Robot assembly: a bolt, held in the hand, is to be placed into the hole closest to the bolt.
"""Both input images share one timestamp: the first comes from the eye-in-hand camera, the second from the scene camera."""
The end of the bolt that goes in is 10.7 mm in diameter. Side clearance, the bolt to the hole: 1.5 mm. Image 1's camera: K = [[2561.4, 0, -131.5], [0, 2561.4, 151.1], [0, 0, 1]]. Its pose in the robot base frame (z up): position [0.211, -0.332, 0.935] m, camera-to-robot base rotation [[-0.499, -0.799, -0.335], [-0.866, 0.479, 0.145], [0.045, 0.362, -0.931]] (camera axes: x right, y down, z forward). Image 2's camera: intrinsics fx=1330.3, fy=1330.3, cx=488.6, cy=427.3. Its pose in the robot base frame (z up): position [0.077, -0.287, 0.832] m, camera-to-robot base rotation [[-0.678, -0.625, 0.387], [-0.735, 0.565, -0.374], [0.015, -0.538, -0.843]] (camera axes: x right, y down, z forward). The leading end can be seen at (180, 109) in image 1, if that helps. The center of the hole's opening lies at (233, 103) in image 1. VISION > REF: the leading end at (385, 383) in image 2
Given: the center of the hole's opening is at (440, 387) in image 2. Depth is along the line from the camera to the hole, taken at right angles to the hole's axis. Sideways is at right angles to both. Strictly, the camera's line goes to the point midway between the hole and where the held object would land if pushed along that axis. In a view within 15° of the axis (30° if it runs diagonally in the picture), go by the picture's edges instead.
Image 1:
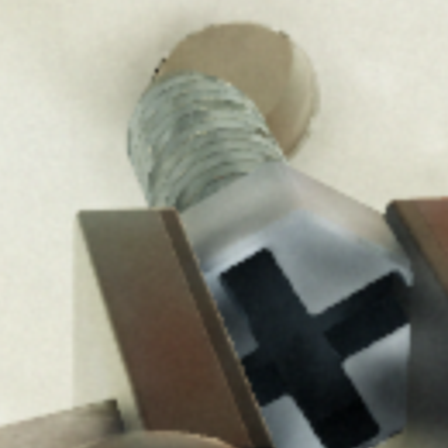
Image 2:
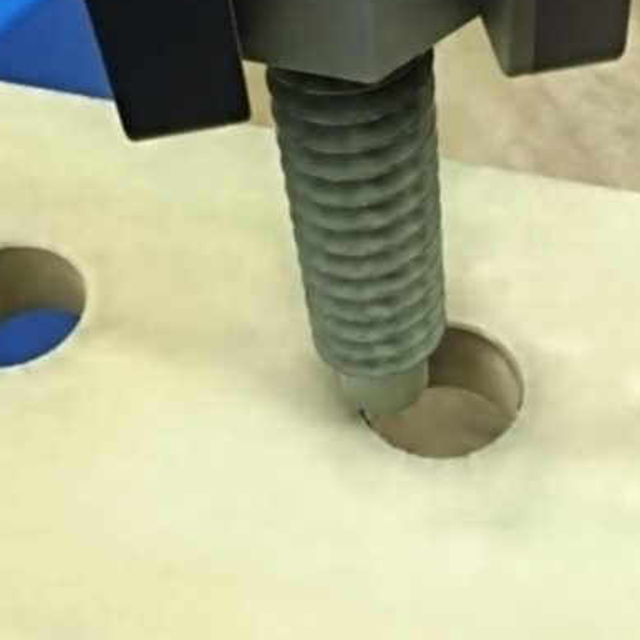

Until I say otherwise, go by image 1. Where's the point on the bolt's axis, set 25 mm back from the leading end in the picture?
(231, 213)

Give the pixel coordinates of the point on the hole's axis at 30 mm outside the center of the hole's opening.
(305, 245)

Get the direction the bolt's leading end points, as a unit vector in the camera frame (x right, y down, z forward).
[-0.03, -0.32, 0.95]

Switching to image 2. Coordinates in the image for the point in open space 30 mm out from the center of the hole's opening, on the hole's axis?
(433, 141)

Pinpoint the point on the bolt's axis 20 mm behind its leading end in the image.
(367, 222)

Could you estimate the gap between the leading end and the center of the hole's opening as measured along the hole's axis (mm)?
1.8

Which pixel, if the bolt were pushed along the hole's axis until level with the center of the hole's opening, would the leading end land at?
(386, 395)

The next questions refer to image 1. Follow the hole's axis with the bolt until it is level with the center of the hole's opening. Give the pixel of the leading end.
(177, 101)

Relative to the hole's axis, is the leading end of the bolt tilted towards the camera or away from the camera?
Away

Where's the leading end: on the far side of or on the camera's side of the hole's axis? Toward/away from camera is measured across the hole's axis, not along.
Camera's side

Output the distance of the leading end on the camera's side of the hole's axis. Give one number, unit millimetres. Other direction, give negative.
+2.3

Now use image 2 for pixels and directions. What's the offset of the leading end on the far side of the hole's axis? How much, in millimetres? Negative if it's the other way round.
-0.5
